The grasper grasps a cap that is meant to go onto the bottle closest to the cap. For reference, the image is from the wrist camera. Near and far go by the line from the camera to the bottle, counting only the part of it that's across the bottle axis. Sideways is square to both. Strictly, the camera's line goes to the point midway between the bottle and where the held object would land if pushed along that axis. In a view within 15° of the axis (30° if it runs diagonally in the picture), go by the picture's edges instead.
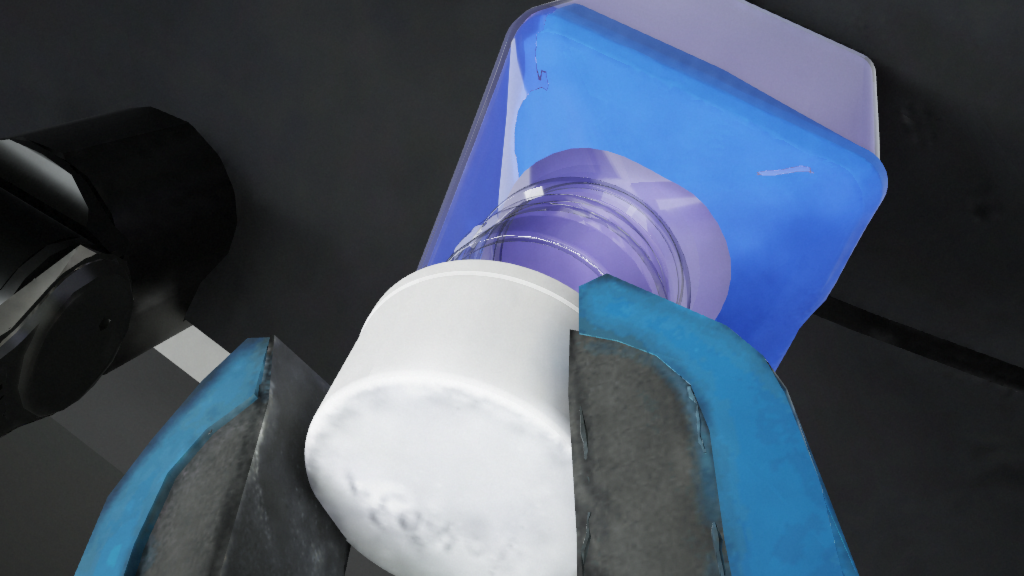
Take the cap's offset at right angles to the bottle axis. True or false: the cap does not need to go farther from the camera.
True

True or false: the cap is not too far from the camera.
False

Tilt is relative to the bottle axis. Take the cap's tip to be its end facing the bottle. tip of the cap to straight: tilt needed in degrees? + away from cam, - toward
+8°

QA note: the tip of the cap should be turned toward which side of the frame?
Right

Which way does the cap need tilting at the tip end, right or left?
Right
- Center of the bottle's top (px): [527, 337]
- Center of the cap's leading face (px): [498, 380]
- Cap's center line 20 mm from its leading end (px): [456, 481]
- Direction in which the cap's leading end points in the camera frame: [0.25, -0.55, 0.80]
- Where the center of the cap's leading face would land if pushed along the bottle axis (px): [521, 352]
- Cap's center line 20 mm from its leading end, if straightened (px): [443, 449]
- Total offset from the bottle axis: 3 mm
